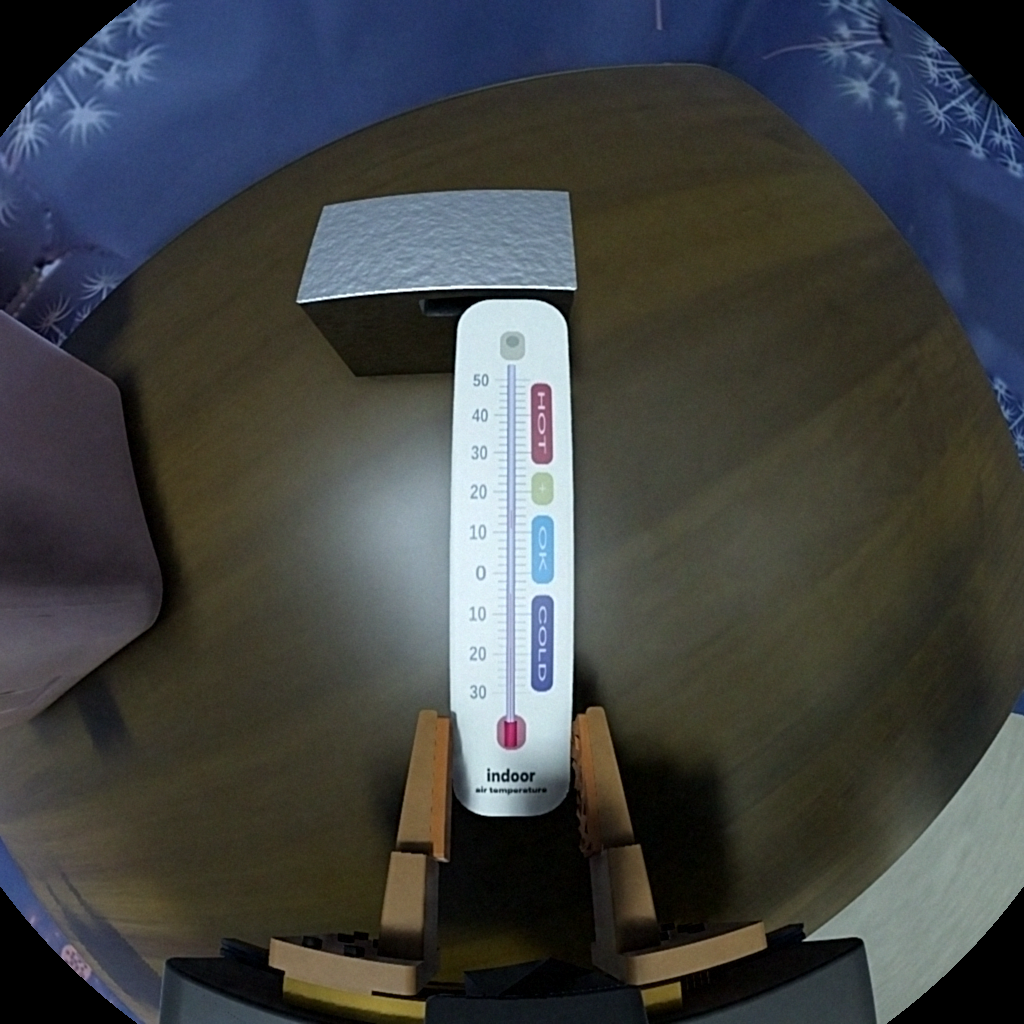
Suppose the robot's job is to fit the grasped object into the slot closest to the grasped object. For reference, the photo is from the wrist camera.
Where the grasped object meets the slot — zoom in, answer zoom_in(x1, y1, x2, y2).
zoom_in(300, 160, 820, 680)
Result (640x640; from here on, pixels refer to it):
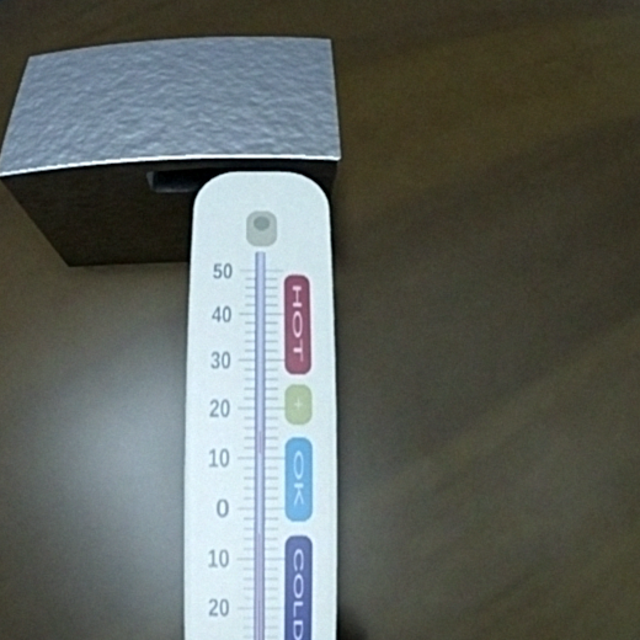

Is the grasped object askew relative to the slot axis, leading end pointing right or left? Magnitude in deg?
0 deg

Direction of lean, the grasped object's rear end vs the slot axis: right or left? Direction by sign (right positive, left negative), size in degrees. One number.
0

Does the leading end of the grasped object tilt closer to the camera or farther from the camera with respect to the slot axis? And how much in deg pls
0 deg

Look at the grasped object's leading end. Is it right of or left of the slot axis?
right

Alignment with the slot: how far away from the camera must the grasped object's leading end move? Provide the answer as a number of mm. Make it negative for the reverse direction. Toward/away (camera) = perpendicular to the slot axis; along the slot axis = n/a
+4.6

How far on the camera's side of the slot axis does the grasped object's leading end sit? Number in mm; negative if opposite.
+4.6
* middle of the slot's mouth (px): (212, 179)
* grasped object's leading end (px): (261, 179)
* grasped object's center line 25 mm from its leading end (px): (261, 272)
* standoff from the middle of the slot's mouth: 2.8 mm
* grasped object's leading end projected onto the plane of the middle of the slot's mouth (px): (261, 170)
